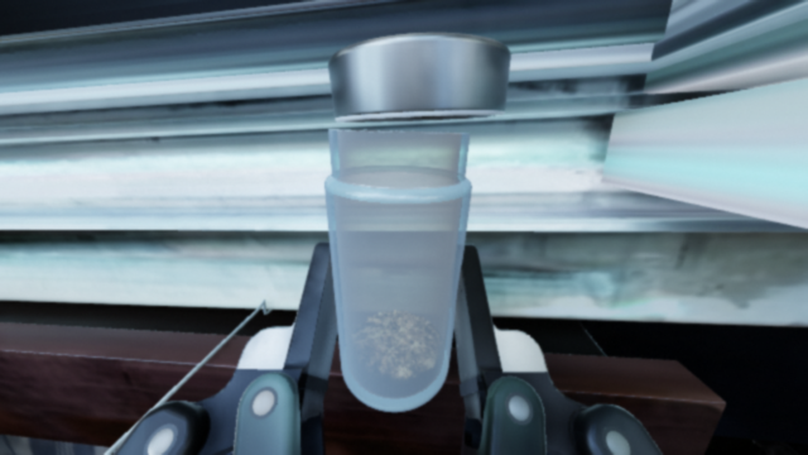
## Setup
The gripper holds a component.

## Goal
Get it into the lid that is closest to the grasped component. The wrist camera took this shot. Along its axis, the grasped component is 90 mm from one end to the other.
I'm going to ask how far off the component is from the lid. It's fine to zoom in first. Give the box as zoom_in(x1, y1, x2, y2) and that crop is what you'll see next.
zoom_in(220, 30, 600, 410)
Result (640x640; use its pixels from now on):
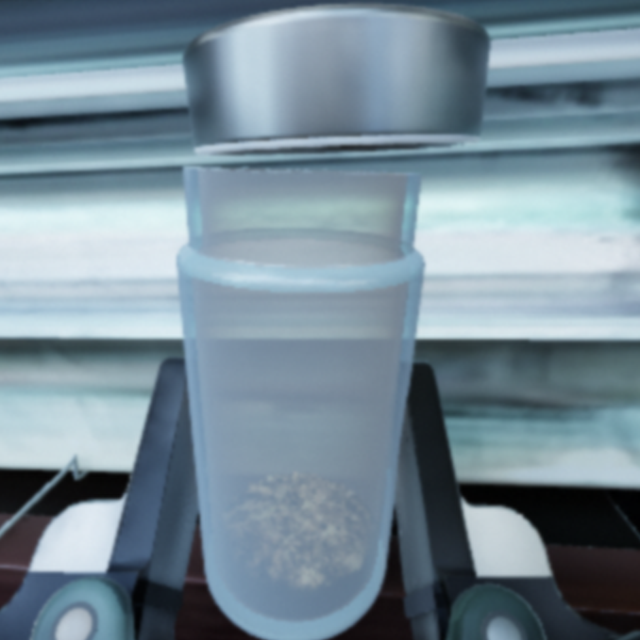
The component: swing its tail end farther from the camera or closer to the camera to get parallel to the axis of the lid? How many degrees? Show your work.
If it were straight, the component would be seen about 90° from end-on
It's seen about 90° from end-on
Its tail end leans 90 - 90 = 0°
Final answer: 0 degrees
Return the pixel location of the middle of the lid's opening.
(334, 149)
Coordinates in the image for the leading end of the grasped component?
(303, 169)
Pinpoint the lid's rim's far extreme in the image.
(330, 152)
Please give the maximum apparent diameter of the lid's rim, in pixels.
260
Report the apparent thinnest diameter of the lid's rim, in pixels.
10
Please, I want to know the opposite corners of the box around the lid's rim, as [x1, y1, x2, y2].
[206, 140, 466, 155]
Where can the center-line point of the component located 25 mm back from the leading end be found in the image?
(301, 313)
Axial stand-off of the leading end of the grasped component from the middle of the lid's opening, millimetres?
2.9 mm
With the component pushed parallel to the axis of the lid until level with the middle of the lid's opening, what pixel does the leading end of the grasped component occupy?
(302, 150)
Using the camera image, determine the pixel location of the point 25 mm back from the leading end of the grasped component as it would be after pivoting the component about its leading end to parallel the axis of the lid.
(309, 312)
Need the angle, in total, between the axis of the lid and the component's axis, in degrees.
3
